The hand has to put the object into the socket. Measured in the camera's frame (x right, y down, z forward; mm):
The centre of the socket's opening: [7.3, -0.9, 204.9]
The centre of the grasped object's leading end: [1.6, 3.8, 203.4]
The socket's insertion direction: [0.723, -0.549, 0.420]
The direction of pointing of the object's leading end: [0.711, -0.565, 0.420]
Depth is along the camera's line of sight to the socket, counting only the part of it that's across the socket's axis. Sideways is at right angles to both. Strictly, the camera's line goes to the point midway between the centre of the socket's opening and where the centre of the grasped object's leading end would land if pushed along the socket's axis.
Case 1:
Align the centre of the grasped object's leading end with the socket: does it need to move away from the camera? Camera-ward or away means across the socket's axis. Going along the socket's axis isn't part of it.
No

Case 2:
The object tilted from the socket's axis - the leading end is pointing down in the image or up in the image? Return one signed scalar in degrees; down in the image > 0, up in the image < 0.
-1

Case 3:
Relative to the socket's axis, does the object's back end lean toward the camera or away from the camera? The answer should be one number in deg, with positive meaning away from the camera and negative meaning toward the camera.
0
